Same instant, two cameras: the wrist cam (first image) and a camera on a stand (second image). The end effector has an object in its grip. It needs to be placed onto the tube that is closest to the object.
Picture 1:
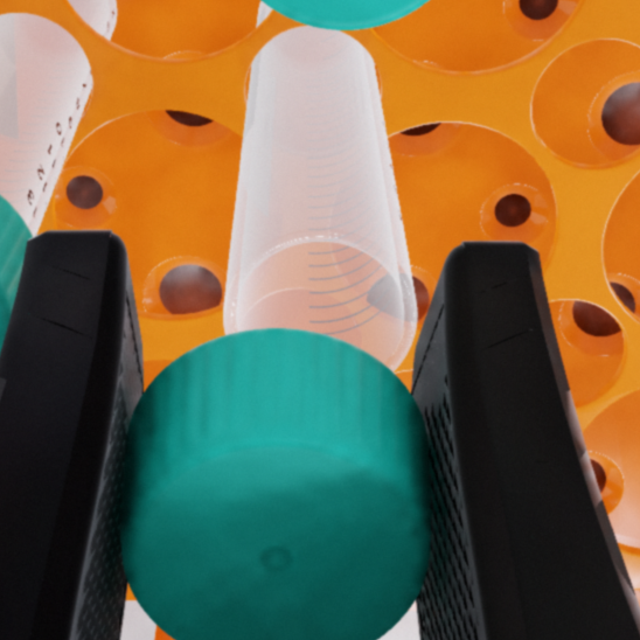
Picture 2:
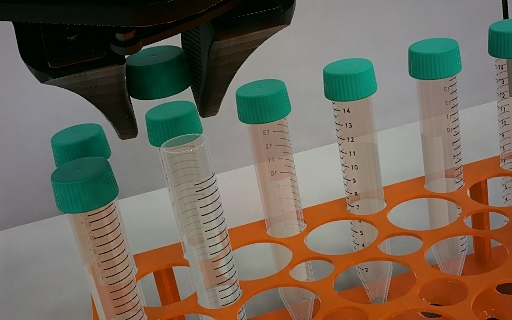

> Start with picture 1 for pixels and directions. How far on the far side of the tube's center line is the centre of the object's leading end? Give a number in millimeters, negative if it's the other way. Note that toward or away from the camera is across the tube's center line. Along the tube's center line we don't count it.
-0.4

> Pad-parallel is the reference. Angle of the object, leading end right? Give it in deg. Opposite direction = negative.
0

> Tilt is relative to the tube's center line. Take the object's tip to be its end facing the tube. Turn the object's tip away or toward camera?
away

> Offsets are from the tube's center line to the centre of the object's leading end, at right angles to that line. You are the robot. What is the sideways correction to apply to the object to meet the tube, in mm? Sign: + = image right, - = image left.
+3.3 mm

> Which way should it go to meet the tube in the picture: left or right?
Right
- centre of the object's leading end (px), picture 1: (277, 454)
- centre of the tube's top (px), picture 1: (320, 318)
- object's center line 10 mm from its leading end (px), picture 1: (276, 548)
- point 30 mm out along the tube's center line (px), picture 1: (326, 535)
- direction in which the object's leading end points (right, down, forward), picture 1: [0.00, -0.48, 0.88]
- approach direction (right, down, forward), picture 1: [0.00, -0.43, 0.90]
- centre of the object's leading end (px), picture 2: (160, 87)
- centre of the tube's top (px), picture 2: (184, 143)
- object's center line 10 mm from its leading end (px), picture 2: (154, 58)
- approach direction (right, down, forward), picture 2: [0.17, 0.90, 0.40]
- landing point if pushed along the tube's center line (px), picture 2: (174, 145)
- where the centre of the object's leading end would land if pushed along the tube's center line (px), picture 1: (280, 313)
